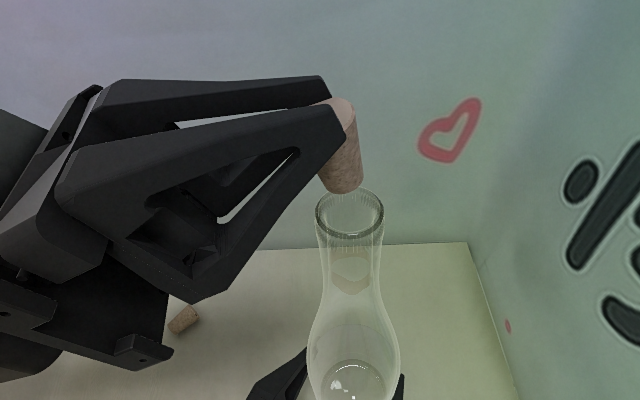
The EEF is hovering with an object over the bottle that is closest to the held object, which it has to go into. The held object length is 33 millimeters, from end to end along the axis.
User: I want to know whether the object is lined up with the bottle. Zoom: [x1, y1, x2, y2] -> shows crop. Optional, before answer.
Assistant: [270, 150, 410, 290]
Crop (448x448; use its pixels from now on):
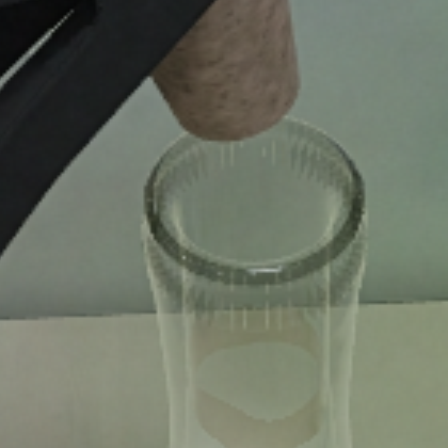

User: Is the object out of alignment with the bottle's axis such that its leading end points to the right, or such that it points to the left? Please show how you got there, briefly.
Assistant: Leading end at (236, 94)
10 mm back along its center line: (217, 42)
If it were straight, that would be at (233, 37)
The difference has a component of 16.0 px to the left
At about 8.22 px/mm, that's 16.0 / 8.22 = 1.9 mm
Its rear end leans asin(1.9 / 10) = 11° that way, so its leading end points to the right
=> Right

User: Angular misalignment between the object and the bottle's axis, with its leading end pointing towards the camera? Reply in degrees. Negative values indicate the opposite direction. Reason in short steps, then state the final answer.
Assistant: If it were straight, the object would be seen about 45° from end-on
It's seen about 43° from end-on
Its rear end leans 45 - 43 = 2° nearer to the camera, so its leading end points further from the camera
=> -2

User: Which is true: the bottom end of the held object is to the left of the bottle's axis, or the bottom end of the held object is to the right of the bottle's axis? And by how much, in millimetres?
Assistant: 1.7 mm left

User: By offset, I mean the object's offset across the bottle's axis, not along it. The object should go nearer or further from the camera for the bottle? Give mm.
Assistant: Nearer, 11.6 mm.

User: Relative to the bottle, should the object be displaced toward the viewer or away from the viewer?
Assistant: Toward the viewer

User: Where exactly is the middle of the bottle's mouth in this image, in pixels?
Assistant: (253, 188)

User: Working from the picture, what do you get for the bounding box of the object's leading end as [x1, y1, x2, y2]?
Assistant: [173, 45, 301, 146]

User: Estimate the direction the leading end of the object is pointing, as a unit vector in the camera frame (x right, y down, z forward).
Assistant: [0.28, 0.60, 0.75]

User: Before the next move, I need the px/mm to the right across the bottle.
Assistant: 8.0

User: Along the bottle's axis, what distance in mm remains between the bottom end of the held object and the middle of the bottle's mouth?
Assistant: 5.0 mm

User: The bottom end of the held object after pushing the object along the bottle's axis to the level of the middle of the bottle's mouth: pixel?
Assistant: (237, 121)
